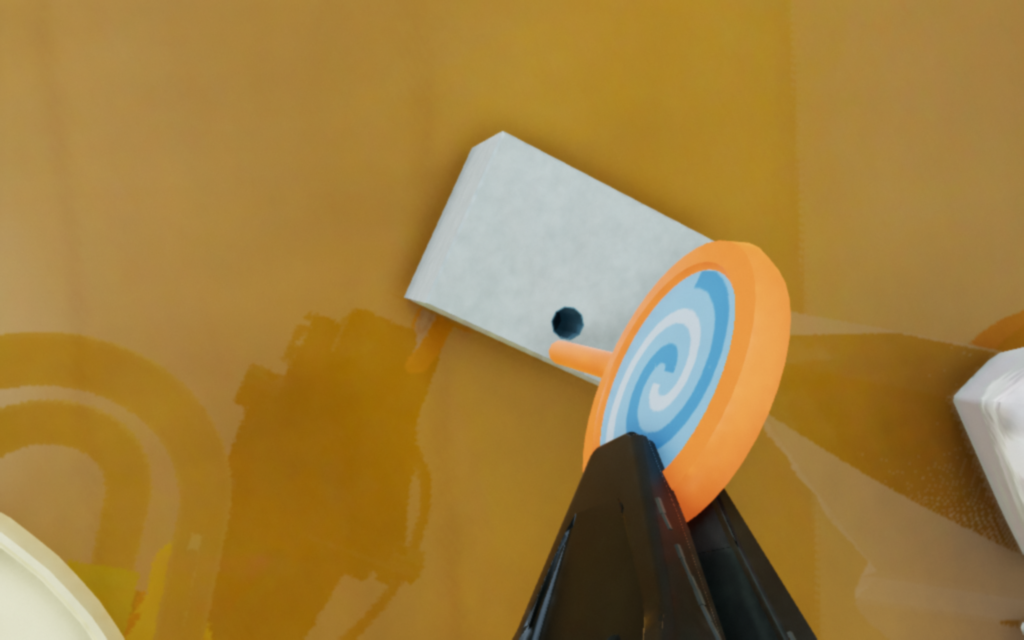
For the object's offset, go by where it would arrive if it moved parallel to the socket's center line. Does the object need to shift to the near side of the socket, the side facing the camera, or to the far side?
far

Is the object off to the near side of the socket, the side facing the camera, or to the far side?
near

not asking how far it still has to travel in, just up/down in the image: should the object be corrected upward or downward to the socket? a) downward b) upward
b

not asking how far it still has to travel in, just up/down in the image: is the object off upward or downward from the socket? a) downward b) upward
a
